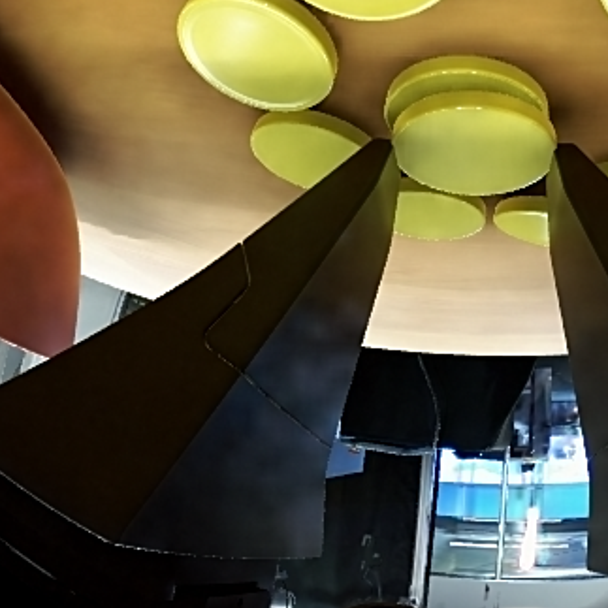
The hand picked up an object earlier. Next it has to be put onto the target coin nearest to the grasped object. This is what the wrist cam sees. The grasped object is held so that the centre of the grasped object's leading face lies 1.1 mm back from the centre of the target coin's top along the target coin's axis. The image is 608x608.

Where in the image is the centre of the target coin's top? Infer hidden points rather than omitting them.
[465, 125]
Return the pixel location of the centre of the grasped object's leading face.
[474, 140]
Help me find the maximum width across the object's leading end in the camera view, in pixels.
162 px
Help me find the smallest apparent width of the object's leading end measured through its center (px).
91 px
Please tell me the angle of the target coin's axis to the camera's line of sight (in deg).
55°
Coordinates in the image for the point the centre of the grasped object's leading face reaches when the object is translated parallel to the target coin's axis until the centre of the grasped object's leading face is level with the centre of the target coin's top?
[474, 135]
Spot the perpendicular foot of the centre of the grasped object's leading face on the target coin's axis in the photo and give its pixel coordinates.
[465, 130]
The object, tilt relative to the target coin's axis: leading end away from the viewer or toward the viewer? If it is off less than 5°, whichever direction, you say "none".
none
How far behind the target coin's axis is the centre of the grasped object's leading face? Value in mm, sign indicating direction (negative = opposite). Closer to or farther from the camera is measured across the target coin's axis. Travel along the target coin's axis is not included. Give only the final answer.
3
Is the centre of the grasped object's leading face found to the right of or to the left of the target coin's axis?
Right
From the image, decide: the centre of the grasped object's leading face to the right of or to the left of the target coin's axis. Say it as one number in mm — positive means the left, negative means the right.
-2
